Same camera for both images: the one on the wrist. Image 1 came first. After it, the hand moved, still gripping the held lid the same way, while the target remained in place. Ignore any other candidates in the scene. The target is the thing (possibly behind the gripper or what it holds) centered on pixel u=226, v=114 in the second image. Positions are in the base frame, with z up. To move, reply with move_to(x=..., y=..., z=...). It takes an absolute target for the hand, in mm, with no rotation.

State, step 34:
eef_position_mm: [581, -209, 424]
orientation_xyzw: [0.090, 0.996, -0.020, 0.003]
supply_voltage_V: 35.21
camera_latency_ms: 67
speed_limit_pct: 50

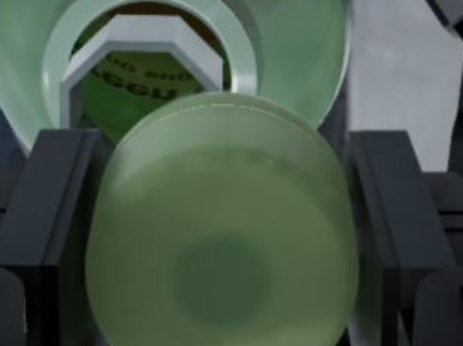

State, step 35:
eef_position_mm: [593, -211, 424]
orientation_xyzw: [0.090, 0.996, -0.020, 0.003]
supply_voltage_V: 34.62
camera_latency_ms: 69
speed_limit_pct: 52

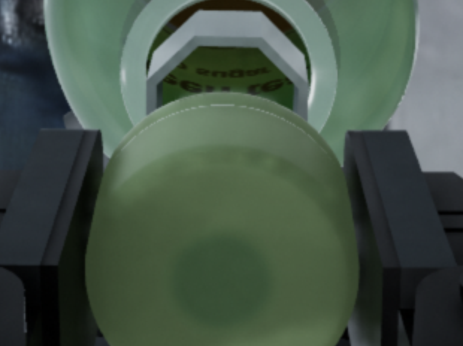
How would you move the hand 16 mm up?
move_to(x=593, y=-211, z=440)
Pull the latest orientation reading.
[0.090, 0.996, -0.020, 0.003]
